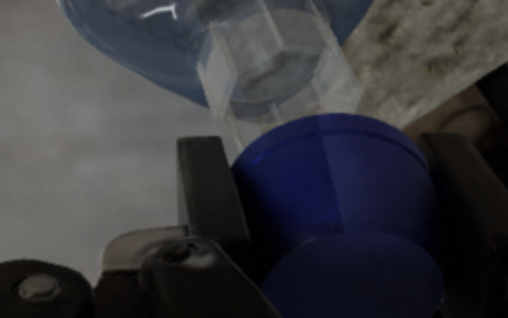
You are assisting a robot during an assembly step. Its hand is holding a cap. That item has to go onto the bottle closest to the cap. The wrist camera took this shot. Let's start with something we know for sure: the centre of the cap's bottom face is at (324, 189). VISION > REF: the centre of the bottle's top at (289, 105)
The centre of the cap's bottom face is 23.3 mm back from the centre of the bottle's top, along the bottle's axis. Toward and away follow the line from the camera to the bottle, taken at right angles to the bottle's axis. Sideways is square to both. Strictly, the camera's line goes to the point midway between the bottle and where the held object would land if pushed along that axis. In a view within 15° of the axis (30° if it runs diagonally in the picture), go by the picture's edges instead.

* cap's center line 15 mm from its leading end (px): (341, 261)
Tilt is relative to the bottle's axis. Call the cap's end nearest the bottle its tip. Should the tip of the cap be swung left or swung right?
It should be swung left.
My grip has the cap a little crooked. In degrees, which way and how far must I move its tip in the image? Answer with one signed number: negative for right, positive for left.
7°
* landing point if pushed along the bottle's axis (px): (285, 102)
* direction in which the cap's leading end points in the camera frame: [0.01, -0.56, 0.83]
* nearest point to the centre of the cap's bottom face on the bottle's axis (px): (328, 194)
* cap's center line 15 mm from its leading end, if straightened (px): (354, 258)
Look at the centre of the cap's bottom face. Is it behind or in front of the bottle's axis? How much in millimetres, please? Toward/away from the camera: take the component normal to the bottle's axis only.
1.1 mm in front
